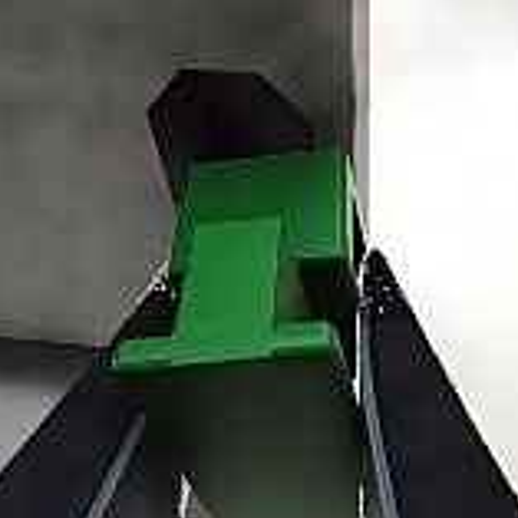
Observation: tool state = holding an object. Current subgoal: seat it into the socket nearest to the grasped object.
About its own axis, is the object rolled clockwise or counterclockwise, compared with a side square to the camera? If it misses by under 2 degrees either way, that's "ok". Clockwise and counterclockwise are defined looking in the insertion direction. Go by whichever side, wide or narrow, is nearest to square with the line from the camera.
Counterclockwise
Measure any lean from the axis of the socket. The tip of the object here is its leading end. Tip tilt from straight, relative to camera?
7° away from the camera.
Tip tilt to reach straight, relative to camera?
7° toward the camera.
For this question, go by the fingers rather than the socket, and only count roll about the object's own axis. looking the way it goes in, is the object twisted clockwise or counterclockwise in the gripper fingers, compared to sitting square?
counterclockwise
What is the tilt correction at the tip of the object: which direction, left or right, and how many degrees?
Right, 5°
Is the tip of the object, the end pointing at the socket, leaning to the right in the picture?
No
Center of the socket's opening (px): (239, 173)
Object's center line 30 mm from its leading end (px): (271, 427)
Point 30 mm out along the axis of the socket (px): (190, 374)
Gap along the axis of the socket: 6 mm
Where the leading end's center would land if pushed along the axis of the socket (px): (292, 179)
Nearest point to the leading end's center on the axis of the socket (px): (230, 209)
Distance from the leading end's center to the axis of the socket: 8 mm
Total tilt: 9 degrees
